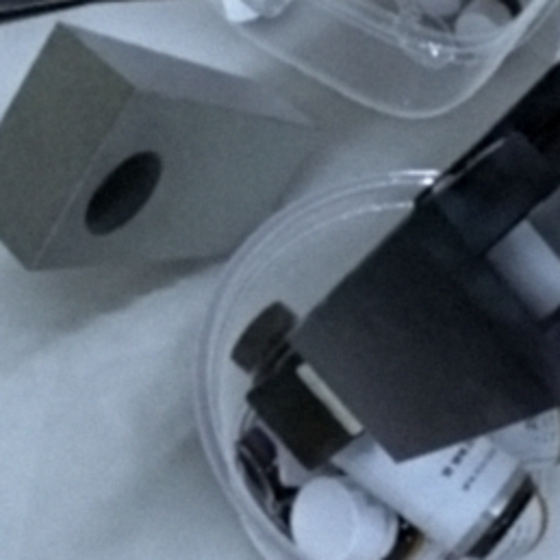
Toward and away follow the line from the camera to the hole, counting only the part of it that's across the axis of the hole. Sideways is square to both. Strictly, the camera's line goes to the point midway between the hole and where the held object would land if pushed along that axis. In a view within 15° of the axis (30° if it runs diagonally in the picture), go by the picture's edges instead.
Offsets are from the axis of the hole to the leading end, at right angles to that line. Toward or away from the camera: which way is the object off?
Away from the camera
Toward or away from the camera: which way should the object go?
Toward the camera
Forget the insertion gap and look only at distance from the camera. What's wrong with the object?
Too far from the camera.
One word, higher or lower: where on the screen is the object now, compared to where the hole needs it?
lower
